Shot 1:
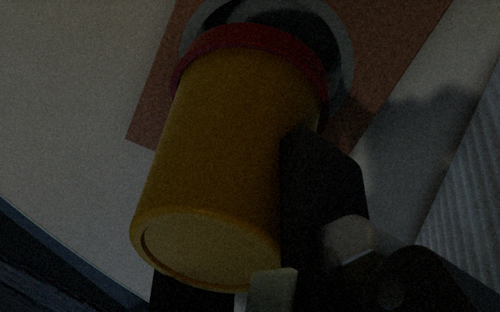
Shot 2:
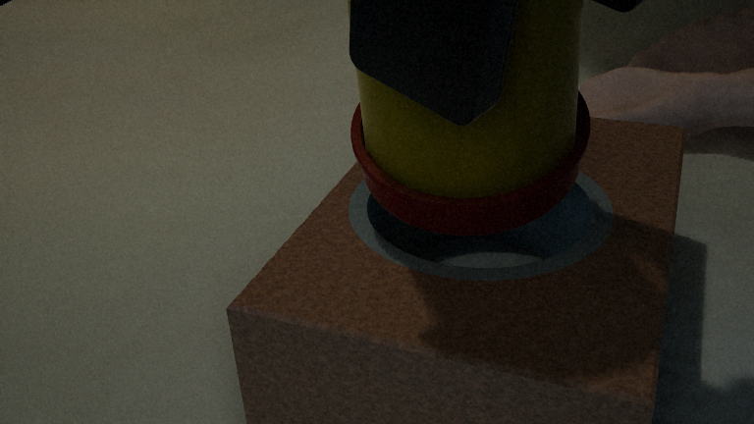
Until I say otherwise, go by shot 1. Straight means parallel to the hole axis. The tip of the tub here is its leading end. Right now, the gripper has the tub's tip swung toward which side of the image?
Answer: Right

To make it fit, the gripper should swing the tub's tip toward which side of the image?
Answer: Left

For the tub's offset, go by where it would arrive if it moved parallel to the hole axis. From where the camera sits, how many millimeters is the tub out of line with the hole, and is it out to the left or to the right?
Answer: 2.0 mm, to the left

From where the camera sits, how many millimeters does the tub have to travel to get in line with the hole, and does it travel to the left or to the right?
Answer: 2.0 mm, to the right

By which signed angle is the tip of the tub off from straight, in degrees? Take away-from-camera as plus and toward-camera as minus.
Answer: -17°

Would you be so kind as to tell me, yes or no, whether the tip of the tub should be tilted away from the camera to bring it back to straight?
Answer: Yes

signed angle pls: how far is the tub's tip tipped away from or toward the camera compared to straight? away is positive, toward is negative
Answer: -17°
